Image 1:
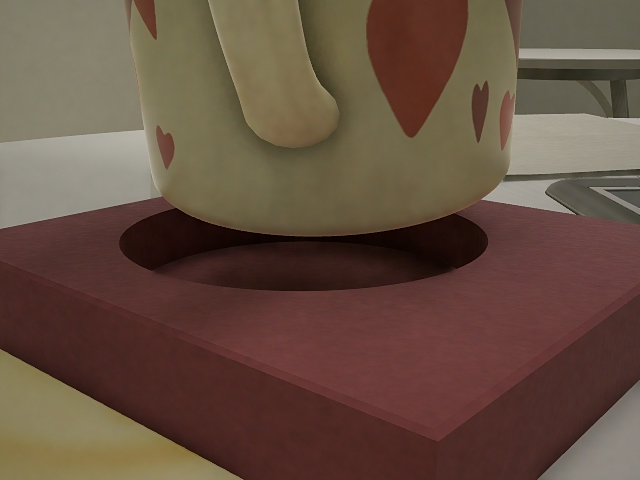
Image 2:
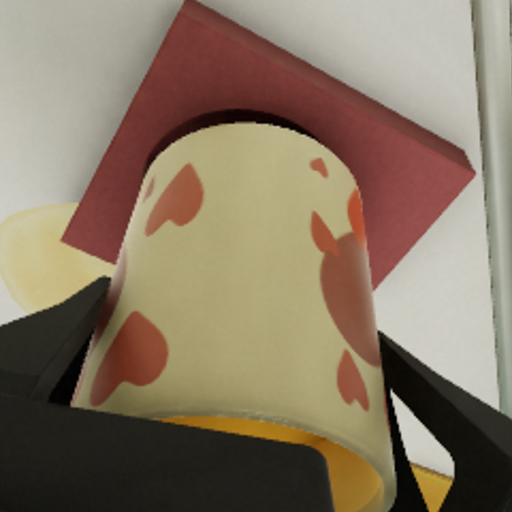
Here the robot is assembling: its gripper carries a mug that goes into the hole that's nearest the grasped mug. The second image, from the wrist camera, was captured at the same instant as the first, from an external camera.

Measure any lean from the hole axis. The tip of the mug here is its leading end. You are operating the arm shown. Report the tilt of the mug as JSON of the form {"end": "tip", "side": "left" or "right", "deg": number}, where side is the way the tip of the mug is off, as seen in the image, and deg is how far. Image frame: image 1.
{"end": "tip", "side": "right", "deg": 3}

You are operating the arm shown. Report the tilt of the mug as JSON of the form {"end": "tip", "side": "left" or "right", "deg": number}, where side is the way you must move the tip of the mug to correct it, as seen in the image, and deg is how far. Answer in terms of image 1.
{"end": "tip", "side": "left", "deg": 3}

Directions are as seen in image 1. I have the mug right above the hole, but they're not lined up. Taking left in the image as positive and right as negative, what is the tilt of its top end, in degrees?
3°

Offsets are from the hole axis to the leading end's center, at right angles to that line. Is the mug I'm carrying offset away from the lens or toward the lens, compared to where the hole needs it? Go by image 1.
It's offset away from the lens.

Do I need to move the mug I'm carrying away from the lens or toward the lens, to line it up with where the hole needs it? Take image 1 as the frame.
I need to move it toward the lens.

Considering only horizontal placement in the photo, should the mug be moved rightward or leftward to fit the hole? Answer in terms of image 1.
It should be moved leftward.

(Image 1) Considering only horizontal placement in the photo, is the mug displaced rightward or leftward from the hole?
It's displaced rightward.

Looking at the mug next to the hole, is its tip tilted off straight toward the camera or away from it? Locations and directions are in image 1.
Its tip is tilted off away from the camera.
